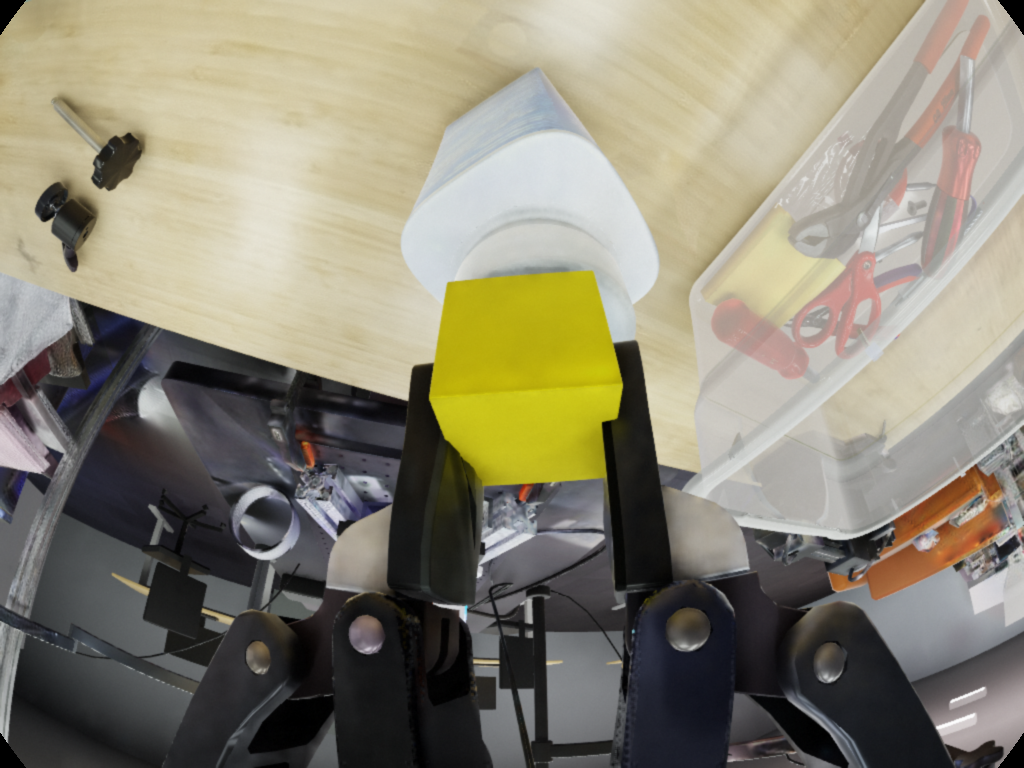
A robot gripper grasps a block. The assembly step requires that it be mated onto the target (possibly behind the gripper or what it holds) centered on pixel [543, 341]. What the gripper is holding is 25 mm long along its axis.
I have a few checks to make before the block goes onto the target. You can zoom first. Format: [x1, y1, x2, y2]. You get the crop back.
[300, 10, 780, 490]
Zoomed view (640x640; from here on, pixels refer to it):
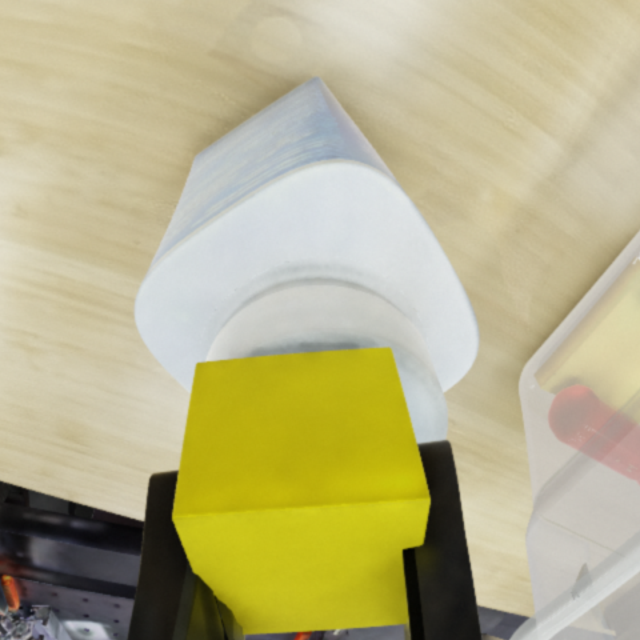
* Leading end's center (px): (300, 425)
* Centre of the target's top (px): (324, 442)
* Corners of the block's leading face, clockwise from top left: (195, 361), (391, 345), (385, 479), (227, 490)
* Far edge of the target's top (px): (328, 522)
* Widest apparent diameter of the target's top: 252 px
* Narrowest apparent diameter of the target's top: 186 px
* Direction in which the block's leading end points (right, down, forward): [-0.01, -0.76, 0.65]
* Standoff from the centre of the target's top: 4.1 mm
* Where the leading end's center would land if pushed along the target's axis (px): (299, 406)
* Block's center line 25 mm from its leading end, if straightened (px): (307, 576)
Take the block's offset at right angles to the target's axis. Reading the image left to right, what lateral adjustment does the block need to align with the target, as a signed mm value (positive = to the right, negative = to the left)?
+3.3 mm
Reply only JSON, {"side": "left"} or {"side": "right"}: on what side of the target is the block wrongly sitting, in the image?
{"side": "left"}
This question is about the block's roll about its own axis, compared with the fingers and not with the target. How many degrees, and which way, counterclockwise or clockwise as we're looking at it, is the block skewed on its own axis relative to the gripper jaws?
6 degrees clockwise
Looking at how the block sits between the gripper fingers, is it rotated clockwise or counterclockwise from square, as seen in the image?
Clockwise
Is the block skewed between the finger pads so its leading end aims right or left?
Left
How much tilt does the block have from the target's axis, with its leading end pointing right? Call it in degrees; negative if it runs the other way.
0
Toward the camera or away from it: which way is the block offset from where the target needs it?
Toward
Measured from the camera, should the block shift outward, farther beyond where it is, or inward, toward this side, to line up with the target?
Outward
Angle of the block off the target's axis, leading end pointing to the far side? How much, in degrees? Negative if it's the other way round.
0
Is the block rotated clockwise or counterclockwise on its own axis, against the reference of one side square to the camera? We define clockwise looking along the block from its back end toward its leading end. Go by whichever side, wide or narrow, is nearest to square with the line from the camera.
Counterclockwise
